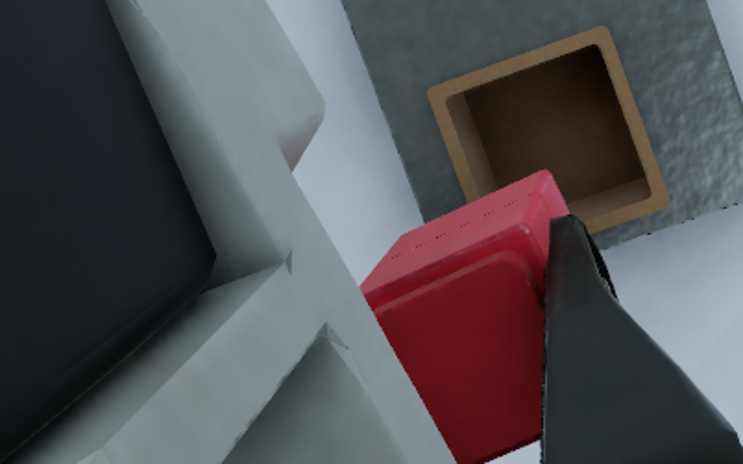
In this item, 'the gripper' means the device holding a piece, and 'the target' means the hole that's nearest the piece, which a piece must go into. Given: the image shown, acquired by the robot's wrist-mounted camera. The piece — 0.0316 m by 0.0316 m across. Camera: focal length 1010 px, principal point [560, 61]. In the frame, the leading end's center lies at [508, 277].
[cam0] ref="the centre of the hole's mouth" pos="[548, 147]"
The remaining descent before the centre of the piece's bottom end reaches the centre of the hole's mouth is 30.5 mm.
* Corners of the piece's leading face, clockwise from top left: [396, 237], [547, 167], [622, 319], [471, 385]
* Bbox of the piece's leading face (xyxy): [396, 167, 622, 385]
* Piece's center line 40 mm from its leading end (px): [474, 366]
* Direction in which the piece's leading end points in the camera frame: [0.08, -0.11, 0.99]
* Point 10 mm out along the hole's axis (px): [545, 155]
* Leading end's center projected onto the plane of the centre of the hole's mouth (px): [523, 237]
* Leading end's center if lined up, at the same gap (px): [537, 173]
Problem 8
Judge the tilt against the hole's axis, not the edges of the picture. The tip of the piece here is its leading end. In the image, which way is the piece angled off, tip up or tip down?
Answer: Tip up
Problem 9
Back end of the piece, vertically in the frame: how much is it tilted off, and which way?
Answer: 2°, down
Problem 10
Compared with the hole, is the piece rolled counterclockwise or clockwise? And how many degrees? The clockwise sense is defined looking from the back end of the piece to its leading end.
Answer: Counterclockwise, 6°
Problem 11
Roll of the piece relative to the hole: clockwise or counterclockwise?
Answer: Counterclockwise
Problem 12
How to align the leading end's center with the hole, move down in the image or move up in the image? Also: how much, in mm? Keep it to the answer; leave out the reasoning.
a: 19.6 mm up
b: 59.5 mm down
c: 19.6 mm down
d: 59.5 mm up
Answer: a
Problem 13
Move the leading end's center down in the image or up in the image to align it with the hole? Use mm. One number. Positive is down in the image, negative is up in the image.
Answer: -19.6
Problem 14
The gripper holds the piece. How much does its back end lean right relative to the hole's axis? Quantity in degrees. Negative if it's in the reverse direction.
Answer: -1
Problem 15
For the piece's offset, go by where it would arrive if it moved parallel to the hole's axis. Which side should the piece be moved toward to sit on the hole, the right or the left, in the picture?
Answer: right
